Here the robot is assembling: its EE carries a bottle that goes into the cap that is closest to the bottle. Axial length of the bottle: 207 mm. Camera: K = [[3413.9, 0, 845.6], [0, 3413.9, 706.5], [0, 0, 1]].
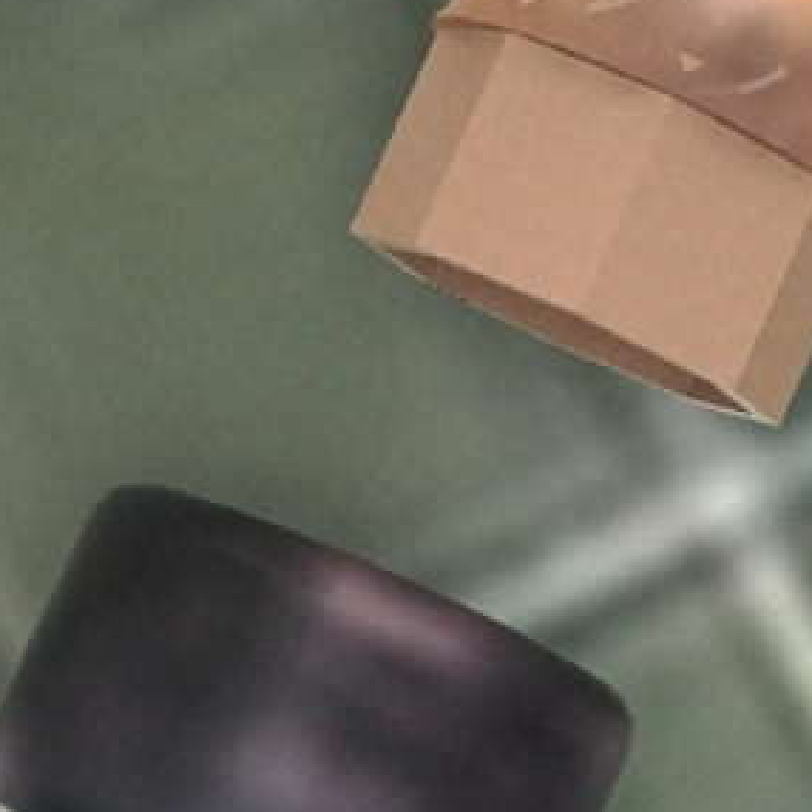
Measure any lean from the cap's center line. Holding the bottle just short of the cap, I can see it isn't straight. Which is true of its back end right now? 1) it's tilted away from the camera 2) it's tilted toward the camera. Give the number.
2
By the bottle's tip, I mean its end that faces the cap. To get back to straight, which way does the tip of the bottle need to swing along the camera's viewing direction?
Toward the camera
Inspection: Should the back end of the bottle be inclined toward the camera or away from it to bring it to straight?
The back end should be inclined 5° away from the camera.
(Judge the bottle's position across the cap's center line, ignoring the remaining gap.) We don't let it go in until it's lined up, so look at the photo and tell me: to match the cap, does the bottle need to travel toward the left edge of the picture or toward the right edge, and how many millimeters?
Toward the left edge, 3.3 mm
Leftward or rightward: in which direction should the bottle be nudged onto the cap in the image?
Leftward
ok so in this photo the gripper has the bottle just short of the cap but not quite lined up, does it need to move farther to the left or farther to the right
farther to the left
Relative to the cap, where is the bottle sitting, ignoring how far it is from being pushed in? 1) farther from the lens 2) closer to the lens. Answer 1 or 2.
1
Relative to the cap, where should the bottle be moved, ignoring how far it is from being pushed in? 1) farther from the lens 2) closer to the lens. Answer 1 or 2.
2
